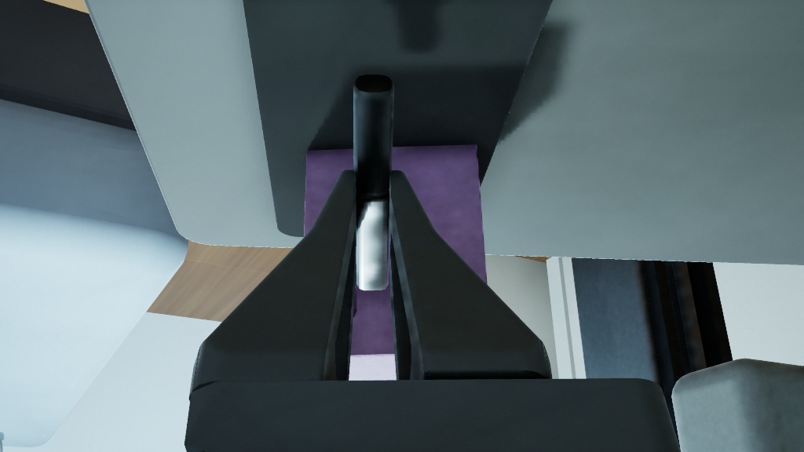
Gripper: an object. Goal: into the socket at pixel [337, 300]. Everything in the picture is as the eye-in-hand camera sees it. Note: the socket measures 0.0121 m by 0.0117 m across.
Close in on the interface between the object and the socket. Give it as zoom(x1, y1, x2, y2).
zoom(260, 170, 460, 370)
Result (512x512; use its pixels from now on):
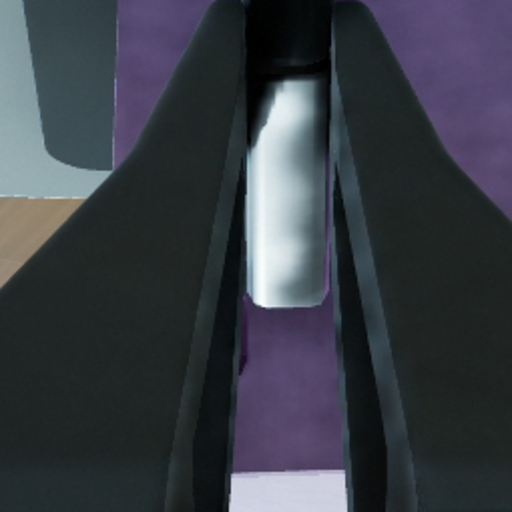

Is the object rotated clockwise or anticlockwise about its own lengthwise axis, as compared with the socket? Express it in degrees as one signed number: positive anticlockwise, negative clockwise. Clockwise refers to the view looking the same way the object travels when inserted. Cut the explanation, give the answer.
+2

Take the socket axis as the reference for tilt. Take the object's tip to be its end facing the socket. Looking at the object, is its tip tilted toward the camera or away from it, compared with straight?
toward

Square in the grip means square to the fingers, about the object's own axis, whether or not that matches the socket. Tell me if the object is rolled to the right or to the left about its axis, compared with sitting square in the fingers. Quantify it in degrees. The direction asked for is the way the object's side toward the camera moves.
Right, 1°

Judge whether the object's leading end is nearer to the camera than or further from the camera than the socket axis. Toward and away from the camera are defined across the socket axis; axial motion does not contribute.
Nearer

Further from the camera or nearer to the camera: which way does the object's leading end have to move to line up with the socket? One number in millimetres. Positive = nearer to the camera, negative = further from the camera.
-4

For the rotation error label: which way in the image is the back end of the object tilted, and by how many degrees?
Right, 11°

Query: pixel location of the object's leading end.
[287, 281]

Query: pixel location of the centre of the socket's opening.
[197, 332]

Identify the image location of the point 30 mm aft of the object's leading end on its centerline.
[289, 58]

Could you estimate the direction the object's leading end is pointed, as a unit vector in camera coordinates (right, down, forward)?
[-0.03, 0.76, 0.65]

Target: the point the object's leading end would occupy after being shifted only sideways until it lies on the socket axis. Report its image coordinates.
[176, 274]

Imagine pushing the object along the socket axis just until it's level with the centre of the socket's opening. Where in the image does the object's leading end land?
[300, 339]
